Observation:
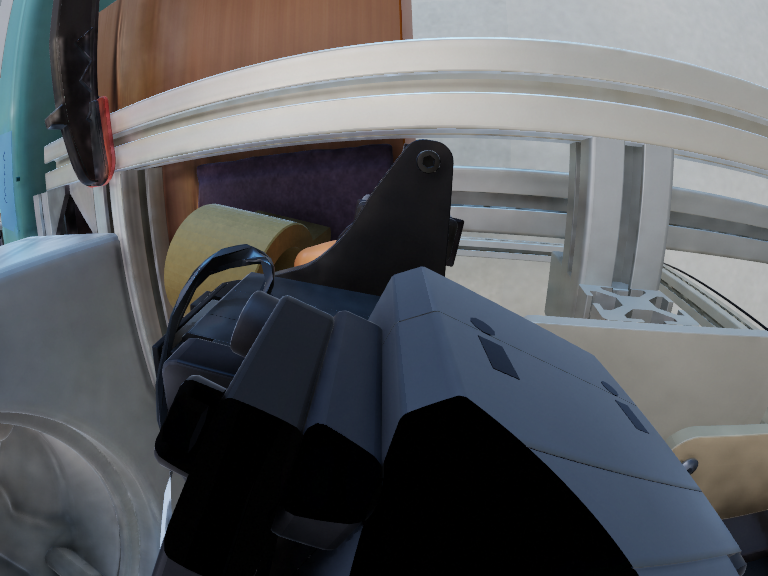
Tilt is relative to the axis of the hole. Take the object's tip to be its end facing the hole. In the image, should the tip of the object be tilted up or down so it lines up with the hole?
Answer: up
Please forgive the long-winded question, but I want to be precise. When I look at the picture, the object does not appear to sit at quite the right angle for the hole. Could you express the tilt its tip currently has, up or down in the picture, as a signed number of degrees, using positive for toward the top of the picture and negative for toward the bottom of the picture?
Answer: -6°
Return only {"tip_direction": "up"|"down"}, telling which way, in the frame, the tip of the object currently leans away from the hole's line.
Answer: {"tip_direction": "down"}
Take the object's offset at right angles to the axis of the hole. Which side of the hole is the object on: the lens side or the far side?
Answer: the lens side
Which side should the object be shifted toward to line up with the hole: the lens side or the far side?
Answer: the far side
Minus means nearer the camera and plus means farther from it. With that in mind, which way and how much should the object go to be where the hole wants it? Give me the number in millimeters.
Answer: +8.2 mm
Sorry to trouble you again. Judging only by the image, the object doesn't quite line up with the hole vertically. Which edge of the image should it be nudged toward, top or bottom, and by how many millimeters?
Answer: Bottom, 11.1 mm
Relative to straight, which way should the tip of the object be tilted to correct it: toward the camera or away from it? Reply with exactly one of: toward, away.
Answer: away
